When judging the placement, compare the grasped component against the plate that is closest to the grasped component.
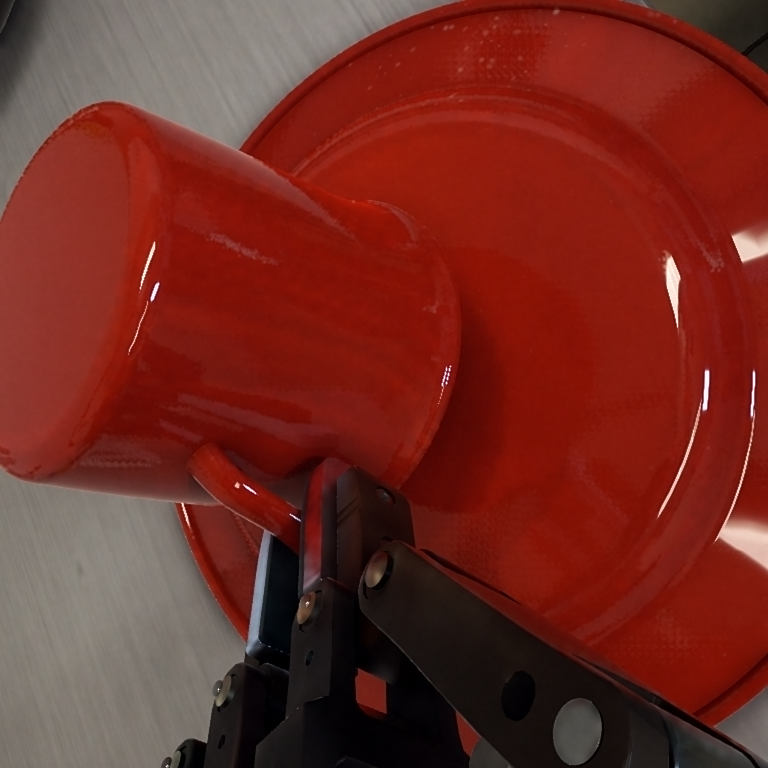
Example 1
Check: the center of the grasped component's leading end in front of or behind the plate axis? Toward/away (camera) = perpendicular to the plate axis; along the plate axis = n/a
behind

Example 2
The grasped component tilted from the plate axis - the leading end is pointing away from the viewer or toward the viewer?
toward

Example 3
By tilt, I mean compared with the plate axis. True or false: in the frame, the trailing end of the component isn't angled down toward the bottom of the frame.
True
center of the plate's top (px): (413, 374)
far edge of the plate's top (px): (240, 350)
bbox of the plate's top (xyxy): [239, 152, 646, 603]
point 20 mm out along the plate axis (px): (381, 370)
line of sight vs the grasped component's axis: 48°
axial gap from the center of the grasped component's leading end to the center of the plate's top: 36.4 mm
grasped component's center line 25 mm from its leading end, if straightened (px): (276, 355)
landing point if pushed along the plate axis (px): (395, 372)
